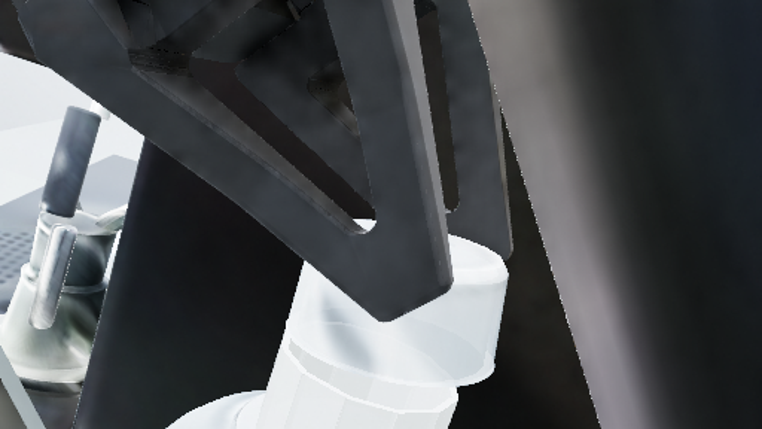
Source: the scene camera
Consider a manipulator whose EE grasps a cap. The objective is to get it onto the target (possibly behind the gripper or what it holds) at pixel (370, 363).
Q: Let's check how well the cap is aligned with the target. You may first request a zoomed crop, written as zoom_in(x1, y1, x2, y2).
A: zoom_in(210, 59, 580, 429)
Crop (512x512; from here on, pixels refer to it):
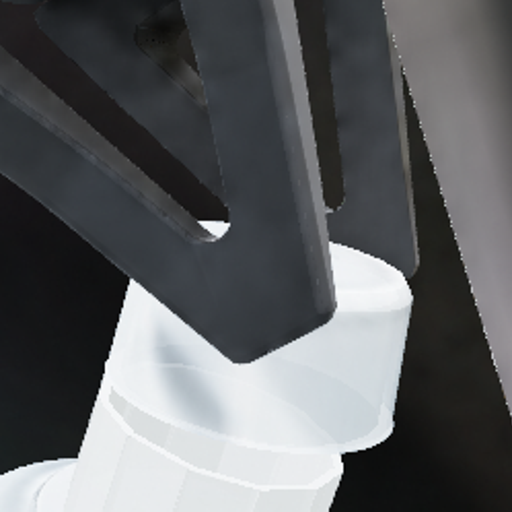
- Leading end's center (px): (250, 390)
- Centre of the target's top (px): (222, 420)
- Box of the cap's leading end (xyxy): [104, 340, 393, 454]
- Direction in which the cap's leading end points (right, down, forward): [-0.19, 0.97, 0.17]
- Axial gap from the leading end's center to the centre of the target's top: 4 mm
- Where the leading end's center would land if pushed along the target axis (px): (242, 413)
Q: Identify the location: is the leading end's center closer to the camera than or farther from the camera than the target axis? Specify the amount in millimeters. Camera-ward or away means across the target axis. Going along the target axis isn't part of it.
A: Farther, 5 mm
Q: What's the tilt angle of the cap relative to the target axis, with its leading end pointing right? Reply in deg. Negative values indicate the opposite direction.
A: 8
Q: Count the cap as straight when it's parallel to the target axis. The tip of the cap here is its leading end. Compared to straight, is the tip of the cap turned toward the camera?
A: Yes
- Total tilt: 8 degrees
